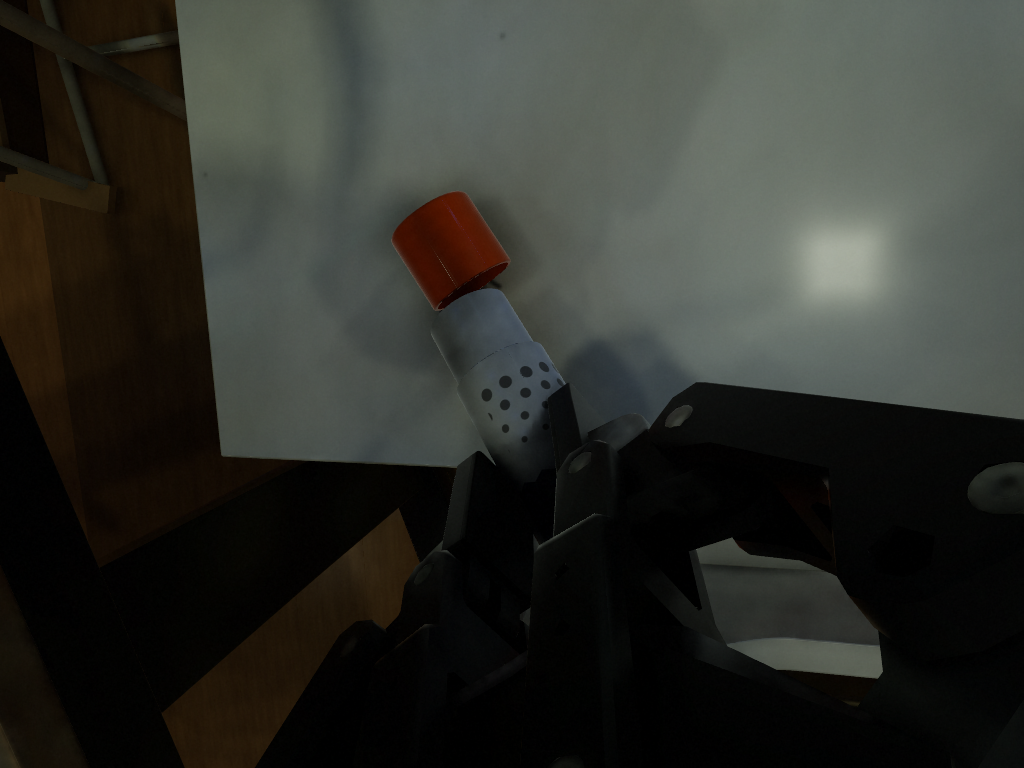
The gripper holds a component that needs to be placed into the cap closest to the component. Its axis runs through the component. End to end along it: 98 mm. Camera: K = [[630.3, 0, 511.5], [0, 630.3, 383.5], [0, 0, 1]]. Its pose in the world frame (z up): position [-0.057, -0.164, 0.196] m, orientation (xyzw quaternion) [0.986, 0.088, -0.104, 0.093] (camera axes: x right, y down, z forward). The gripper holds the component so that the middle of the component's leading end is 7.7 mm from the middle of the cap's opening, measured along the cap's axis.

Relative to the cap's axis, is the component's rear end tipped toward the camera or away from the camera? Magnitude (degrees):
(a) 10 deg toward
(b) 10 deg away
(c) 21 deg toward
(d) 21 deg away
c
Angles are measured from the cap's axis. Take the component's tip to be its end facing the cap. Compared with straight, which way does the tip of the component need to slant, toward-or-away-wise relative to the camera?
Toward the camera
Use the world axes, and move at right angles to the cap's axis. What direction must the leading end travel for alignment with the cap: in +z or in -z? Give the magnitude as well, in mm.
-z, 10.7 mm
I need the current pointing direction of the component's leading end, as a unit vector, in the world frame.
[-0.68, 0.64, -0.36]
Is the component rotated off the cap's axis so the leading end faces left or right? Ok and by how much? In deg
Right, 2 deg
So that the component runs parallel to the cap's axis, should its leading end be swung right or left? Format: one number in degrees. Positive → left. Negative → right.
2
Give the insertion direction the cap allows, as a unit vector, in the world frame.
[-0.68, 0.73, 0.00]
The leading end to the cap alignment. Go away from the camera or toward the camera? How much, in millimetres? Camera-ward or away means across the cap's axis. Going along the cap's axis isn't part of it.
Away, 9.5 mm
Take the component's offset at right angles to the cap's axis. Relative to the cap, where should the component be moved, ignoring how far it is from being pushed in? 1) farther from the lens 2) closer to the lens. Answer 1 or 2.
1
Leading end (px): [468, 316]
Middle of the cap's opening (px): [473, 286]
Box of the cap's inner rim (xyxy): [437, 262, 507, 309]
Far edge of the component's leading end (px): [478, 331]
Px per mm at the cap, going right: 3.4
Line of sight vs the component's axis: 63 deg
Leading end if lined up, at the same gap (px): [487, 308]
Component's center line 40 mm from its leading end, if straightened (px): [545, 434]
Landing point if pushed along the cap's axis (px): [453, 293]
